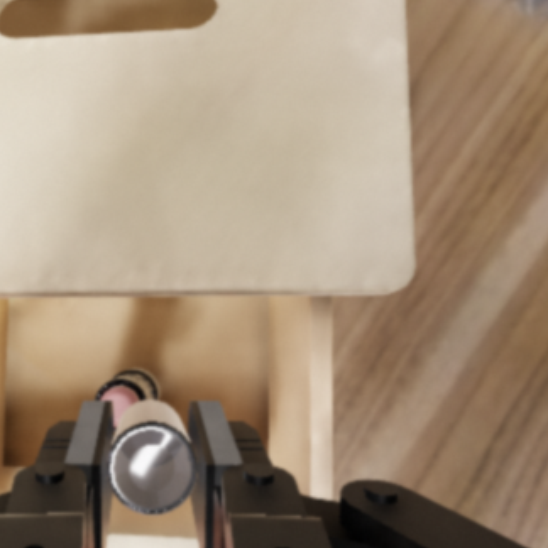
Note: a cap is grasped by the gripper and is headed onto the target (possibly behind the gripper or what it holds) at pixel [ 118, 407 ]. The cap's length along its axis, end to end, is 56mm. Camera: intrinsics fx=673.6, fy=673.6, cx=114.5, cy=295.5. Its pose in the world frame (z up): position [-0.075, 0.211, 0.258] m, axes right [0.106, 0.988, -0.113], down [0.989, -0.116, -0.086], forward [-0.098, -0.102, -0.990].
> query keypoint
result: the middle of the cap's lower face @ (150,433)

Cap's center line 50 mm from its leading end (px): (151,463)
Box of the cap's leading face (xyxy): [117, 399, 183, 467]
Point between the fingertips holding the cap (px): (150,452)
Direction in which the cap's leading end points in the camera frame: [0.05, 0.08, 1.00]

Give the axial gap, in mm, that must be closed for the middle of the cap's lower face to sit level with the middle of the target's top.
Can't tell exactly from nearly end-on: roughly 0 to 20 mm. A look from the side would settle it.
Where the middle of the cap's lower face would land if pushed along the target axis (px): (150,432)

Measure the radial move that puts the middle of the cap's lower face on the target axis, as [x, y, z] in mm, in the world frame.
[-7.7, -8.5, 0.0]

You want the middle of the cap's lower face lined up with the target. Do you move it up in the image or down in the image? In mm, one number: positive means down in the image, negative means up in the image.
-7

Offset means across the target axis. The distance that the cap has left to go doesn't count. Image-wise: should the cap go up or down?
Up

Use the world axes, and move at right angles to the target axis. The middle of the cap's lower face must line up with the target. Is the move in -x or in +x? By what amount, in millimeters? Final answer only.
-x, 8 mm

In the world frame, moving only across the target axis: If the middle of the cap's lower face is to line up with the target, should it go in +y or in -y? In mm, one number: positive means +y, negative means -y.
-9

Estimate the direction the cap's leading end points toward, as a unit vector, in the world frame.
[-0.02, -0.07, -1.00]

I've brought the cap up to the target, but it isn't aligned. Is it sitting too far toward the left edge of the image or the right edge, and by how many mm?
The right edge, 9 mm

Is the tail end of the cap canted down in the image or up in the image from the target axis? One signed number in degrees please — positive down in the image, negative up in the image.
0

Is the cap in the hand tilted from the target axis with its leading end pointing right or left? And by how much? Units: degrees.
Left, 4 degrees

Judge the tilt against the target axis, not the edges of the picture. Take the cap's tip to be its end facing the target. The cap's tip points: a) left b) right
a
